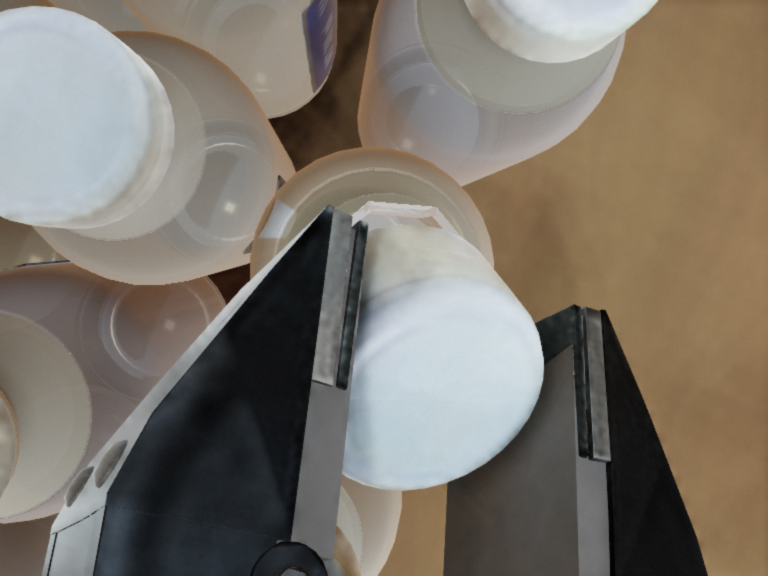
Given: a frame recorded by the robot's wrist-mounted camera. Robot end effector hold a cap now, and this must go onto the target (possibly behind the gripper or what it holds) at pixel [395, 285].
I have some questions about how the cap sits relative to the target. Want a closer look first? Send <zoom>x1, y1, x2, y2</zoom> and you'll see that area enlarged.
<zoom>150, 160, 550, 560</zoom>
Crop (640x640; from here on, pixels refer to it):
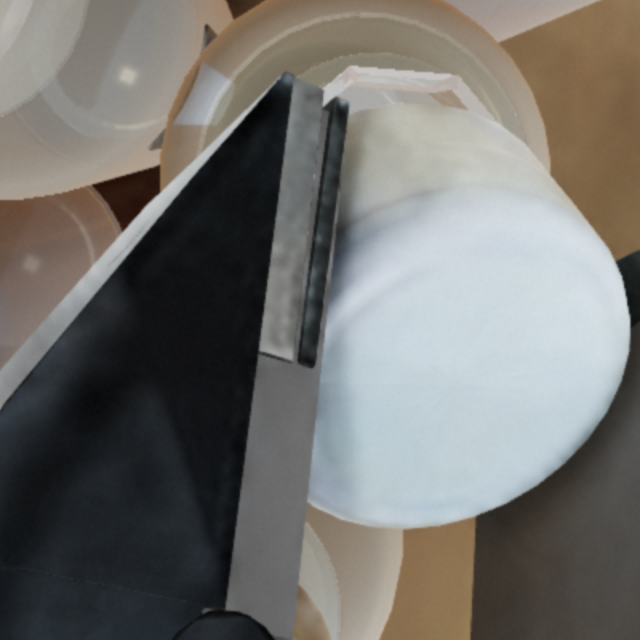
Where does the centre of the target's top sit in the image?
x=392, y=201
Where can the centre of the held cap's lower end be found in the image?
x=388, y=265
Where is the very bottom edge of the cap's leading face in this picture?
x=366, y=411
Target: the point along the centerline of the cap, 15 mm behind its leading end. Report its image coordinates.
x=441, y=361
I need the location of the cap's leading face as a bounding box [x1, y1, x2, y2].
[208, 98, 557, 410]
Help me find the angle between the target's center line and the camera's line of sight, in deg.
5°
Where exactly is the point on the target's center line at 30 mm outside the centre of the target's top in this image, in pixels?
x=424, y=225
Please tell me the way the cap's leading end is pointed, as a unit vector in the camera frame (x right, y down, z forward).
[-0.27, -0.47, 0.84]
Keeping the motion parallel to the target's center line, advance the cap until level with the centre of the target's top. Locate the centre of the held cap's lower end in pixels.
x=382, y=255
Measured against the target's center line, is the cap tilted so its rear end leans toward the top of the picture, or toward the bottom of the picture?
Down
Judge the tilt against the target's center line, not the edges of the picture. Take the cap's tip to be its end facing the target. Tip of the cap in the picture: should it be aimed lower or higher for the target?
lower
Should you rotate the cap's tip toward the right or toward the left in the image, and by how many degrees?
Toward the right, 13°
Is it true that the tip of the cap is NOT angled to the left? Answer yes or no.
no
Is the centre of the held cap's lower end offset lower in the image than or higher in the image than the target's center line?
Lower
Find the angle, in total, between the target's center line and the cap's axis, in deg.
28°
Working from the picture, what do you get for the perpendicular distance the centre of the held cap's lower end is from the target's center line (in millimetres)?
5.3 mm
